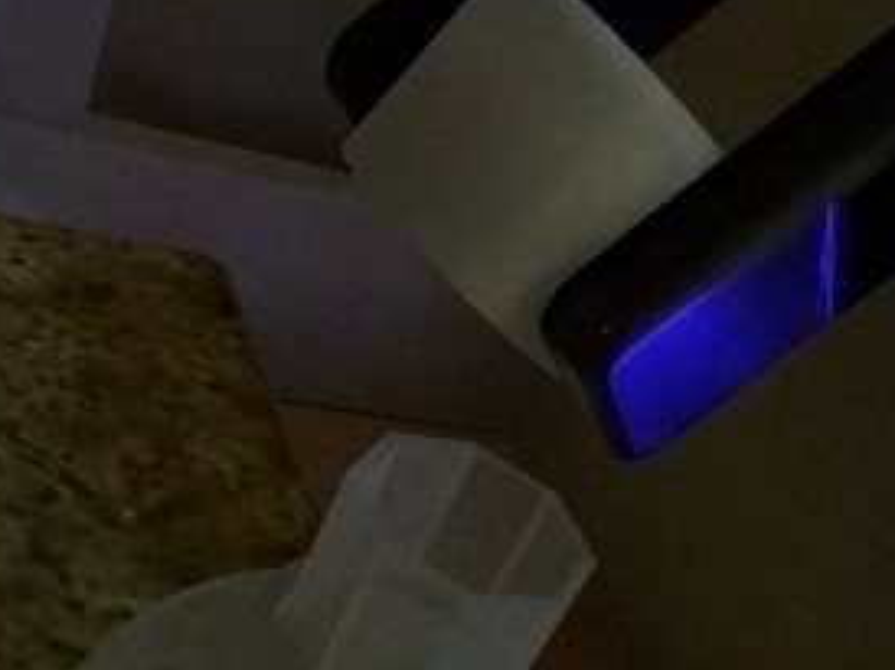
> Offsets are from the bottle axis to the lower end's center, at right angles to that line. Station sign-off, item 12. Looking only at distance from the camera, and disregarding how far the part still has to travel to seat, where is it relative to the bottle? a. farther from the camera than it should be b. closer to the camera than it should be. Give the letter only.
a
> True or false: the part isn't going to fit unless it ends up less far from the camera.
True
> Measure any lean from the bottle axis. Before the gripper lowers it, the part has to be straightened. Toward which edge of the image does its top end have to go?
Left
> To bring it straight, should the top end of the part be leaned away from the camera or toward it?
Lean it 18 degrees toward the camera.
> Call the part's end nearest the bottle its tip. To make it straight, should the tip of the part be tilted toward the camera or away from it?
The tip should be tilted 18° away from the camera.
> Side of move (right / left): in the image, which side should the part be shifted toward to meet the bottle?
Right
